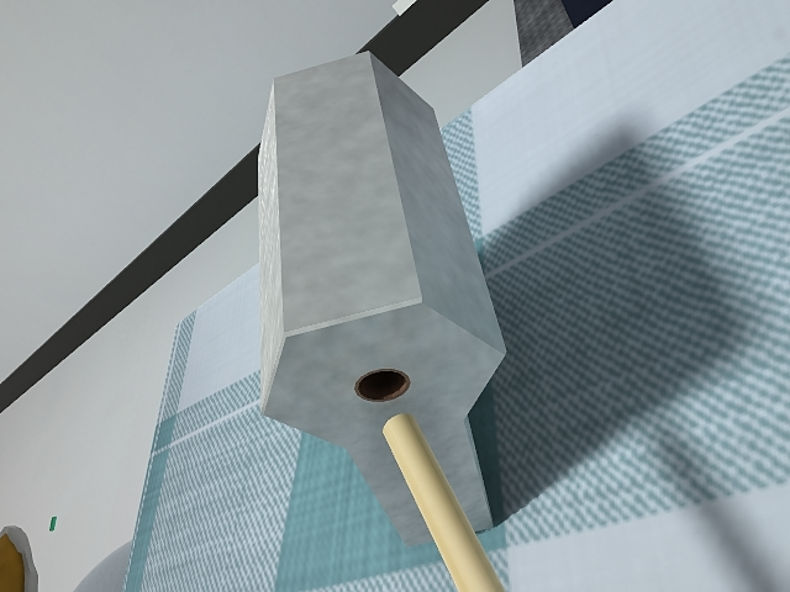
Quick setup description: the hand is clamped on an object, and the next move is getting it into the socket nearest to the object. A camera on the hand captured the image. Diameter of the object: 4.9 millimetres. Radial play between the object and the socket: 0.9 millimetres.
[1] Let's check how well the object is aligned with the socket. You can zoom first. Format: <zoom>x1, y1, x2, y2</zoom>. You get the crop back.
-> <zoom>270, 332, 530, 592</zoom>
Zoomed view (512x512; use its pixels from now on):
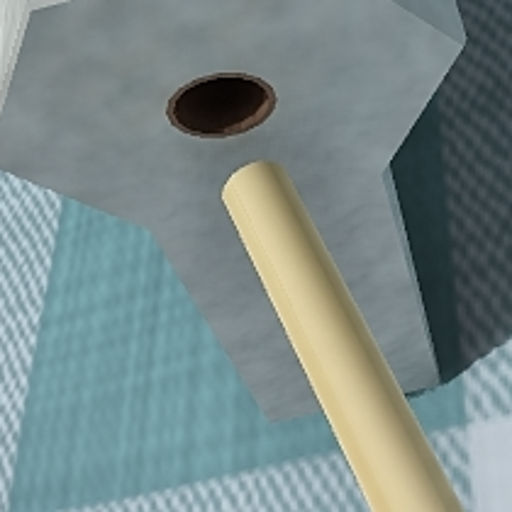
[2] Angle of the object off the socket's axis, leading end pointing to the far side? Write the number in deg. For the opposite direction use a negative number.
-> 2
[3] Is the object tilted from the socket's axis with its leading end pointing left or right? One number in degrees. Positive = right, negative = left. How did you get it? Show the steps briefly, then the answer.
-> Leading end at (251, 179)
20 mm back along its center line: (373, 423)
If it were straight, that would be at (295, 452)
The difference has a component of 81.8 px right
At about 16.07 px/mm, that's 81.8 / 16.07 = 5.1 mm
Its rear end leans asin(5.1 / 20) = 15° that way, so its leading end points left
Final answer: -15
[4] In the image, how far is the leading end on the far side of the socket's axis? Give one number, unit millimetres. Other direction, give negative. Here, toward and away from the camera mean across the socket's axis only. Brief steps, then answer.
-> Leading end at (251, 179), socket at (221, 106)
Gap along the axis ≈ 3.0 mm
Pushed straight in, it lands at (246, 144)
Its miss has a component of 42.0 px to the far side
Scale that way ≈ 7.84 px/mm
Offset = 42.0 / 7.84 = 5.4 mm
Final answer: 5.4
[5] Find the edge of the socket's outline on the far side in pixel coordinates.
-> (226, 133)
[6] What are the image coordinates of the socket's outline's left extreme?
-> (173, 113)
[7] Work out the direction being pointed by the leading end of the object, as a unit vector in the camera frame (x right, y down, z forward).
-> [-0.38, -0.64, 0.67]
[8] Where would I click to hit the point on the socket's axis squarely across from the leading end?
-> (226, 141)
